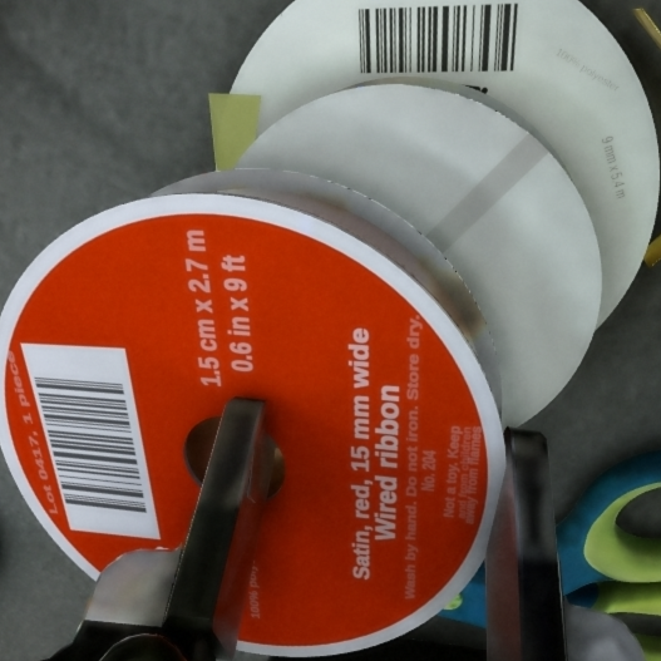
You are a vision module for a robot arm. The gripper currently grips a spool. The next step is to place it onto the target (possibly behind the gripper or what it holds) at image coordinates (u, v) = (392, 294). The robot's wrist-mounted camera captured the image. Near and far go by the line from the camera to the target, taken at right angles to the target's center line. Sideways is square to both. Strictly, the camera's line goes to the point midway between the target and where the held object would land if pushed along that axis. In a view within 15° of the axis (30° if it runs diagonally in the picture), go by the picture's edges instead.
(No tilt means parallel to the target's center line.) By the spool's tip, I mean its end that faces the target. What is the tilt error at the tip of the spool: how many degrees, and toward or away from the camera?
3° away from the camera
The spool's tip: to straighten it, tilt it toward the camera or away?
Toward, by 3°.
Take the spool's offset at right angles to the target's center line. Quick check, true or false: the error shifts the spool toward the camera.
False
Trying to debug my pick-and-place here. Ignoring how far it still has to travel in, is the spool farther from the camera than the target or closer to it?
Farther
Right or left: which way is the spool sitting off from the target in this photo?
left
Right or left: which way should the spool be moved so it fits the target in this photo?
right
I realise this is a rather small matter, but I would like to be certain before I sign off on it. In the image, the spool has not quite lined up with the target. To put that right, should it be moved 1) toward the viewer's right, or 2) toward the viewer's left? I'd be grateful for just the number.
1
